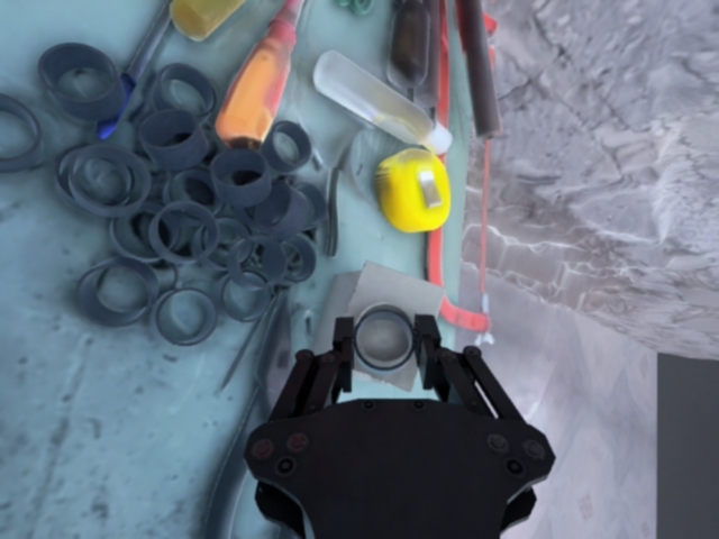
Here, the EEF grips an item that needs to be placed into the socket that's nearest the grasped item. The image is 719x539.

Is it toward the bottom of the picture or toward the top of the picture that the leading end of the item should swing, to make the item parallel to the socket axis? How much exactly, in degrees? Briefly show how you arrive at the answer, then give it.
Leading end at (383, 344)
10 mm back along its center line: (383, 340)
If it were straight, that would be at (382, 344)
The difference has a component of 3.4 px toward the top of the picture
At about 2.11 px/mm, that's 3.4 / 2.11 = 1.6 mm
Its tail end leans asin(1.6 / 10) = 9° that way, so its leading end points toward the bottom of the picture
So: up, 9°
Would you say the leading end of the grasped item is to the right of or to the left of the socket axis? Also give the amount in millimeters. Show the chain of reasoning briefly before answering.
Leading end at (383, 344), socket at (384, 331)
Gap along the axis ≈ 12.1 mm
Pushed straight in, it lands at (383, 345)
Its miss has a component of 1.6 px left
Scale that way ≈ 1.84 px/mm
Offset = 1.6 / 1.84 = 0.9 mm
So: left, 0.9 mm
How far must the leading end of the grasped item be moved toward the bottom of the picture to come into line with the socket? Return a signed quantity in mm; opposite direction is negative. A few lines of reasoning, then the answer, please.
Leading end at (383, 344), socket at (384, 331)
Gap along the axis ≈ 12.1 mm
Pushed straight in, it lands at (383, 345)
Its miss has a component of 14.4 px toward the bottom of the picture
Scale that way ≈ 1.87 px/mm
Offset = 14.4 / 1.87 = 7.7 mm
So: -7.7
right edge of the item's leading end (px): (412, 345)
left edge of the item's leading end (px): (353, 344)
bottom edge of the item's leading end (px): (383, 374)
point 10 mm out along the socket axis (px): (384, 329)
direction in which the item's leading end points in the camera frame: [0.02, 0.39, 0.92]
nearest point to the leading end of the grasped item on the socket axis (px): (384, 329)
